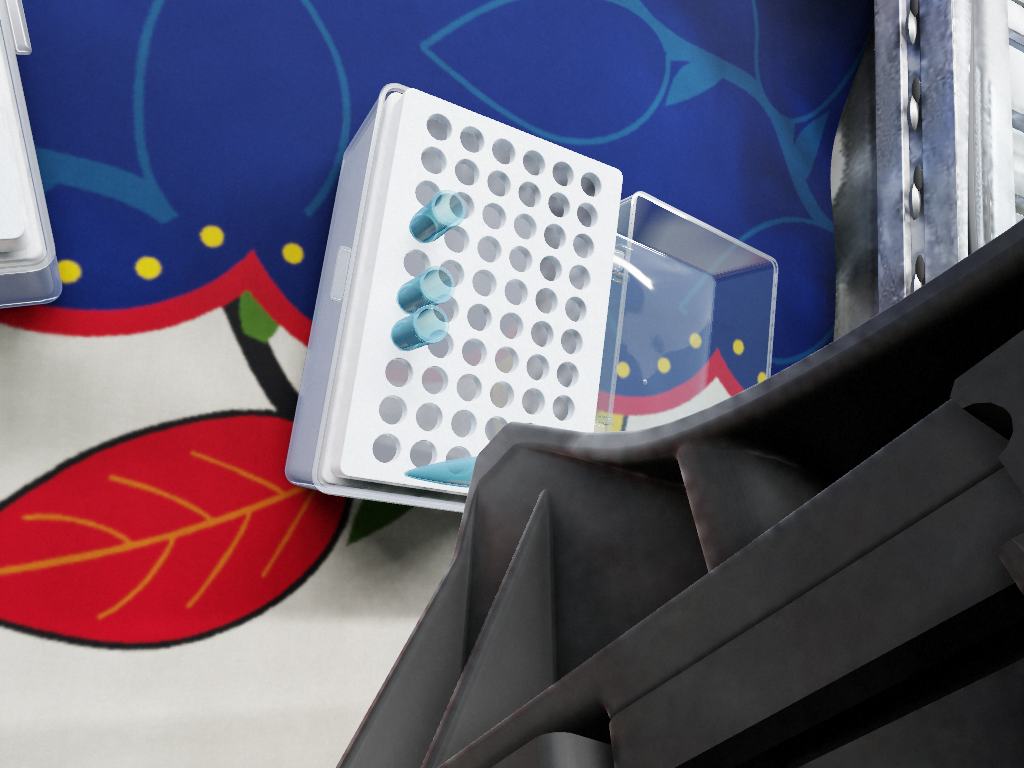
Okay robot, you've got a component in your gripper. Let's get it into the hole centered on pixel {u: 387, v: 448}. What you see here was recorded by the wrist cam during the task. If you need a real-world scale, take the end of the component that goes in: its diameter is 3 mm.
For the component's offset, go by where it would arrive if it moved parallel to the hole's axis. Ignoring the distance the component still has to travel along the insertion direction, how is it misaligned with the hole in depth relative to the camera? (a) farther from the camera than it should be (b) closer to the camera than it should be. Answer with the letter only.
a

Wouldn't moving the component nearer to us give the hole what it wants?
Yes

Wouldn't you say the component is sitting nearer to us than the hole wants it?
No

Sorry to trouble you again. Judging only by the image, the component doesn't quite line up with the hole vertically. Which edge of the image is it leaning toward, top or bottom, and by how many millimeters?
Bottom, 7 mm
